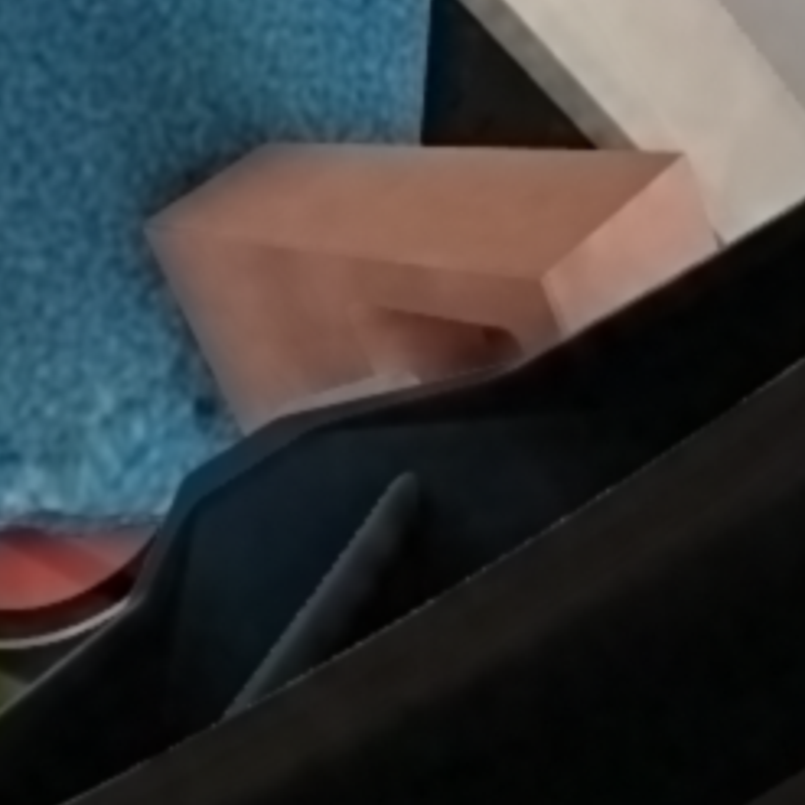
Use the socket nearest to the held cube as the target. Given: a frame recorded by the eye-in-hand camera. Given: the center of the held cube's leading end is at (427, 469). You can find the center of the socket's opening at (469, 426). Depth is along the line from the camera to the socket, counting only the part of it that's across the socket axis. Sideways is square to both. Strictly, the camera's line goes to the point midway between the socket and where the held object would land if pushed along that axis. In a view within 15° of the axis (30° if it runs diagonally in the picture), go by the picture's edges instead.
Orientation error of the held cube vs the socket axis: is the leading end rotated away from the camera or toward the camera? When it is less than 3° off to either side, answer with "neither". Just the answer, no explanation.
neither

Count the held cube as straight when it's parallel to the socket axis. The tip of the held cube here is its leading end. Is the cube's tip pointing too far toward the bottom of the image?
No

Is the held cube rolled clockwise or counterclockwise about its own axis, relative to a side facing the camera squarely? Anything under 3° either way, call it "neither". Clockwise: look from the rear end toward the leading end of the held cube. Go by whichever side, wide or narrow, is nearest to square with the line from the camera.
clockwise

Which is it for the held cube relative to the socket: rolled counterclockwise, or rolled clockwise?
counterclockwise

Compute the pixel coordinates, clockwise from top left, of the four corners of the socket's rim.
(341, 299), (514, 328), (604, 555), (433, 503)

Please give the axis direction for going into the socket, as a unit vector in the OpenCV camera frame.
[0.71, -0.45, 0.54]

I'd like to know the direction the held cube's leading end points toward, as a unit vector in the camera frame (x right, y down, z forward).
[0.58, -0.57, 0.58]

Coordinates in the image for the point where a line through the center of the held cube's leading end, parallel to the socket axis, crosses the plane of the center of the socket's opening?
(475, 427)
